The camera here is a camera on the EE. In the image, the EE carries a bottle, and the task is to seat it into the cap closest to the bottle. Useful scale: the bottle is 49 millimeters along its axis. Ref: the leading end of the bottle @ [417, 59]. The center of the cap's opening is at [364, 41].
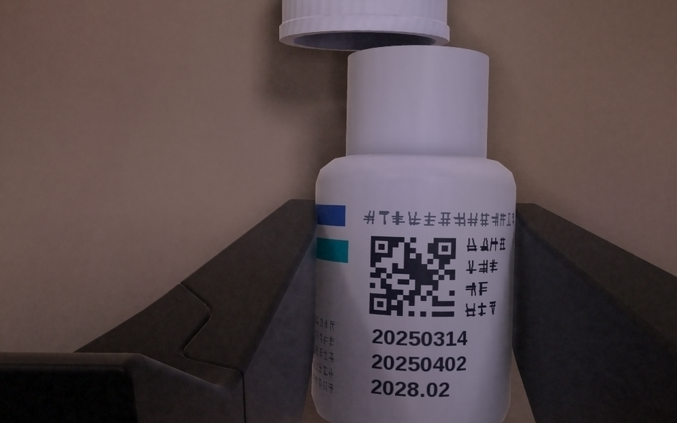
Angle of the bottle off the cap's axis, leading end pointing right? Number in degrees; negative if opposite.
0.4
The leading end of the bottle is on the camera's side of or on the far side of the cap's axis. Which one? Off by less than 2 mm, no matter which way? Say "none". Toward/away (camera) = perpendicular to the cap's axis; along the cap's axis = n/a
camera's side
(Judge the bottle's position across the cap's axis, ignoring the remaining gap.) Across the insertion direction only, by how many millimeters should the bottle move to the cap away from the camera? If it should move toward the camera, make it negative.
+8.5 mm
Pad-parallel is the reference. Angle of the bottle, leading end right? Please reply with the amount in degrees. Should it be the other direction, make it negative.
0.2
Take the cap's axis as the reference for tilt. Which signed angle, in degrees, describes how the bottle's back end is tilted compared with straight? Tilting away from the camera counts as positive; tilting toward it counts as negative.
-4.5°
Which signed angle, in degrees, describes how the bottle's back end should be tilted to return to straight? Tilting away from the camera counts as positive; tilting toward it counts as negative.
+4.5°
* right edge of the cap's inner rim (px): [436, 42]
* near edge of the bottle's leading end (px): [421, 45]
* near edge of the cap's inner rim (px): [361, 32]
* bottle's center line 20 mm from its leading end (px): [414, 206]
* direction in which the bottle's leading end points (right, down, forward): [0.02, -1.00, -0.03]
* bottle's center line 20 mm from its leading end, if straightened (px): [415, 206]
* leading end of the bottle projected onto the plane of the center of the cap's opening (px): [418, 34]
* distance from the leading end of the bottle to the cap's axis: 11.4 mm
